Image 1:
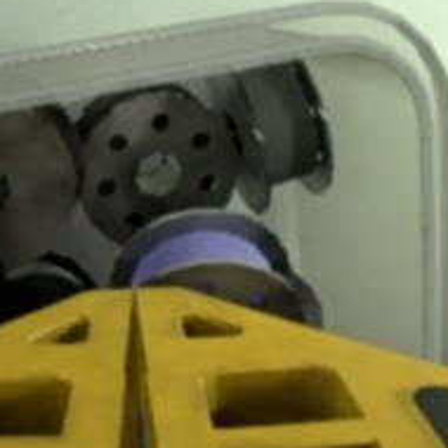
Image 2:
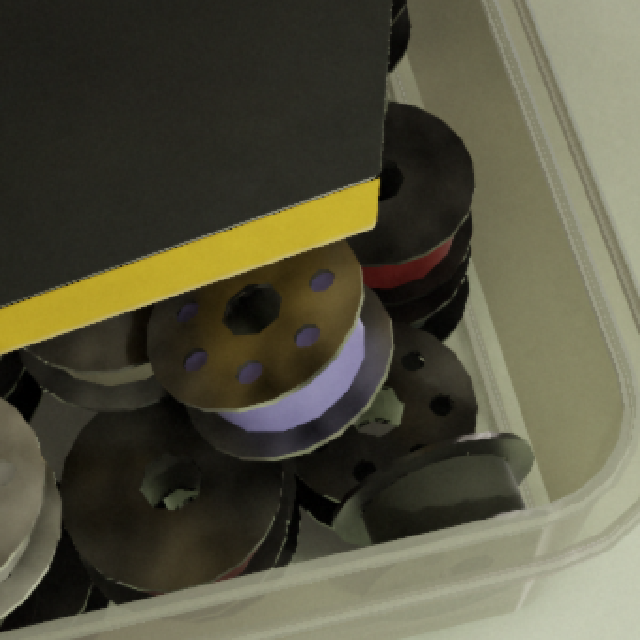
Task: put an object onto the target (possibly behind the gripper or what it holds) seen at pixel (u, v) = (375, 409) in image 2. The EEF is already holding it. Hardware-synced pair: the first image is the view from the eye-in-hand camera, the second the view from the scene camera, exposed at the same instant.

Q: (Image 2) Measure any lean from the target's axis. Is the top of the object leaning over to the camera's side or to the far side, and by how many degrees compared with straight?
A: To the far side, 9 degrees.
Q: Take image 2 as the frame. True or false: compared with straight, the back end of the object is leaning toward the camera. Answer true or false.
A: false
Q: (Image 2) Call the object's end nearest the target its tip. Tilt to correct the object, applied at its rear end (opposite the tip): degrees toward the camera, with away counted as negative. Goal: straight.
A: 9°
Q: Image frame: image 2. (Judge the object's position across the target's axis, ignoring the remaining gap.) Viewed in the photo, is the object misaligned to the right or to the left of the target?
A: Left
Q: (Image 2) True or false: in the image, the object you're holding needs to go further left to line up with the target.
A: False
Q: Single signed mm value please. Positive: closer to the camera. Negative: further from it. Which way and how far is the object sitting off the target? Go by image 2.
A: 1.4
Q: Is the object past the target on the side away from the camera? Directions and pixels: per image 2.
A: No
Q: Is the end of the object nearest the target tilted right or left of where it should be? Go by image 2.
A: right
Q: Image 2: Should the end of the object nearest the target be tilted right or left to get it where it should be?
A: left
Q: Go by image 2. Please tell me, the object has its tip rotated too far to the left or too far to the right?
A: Too far to the right.
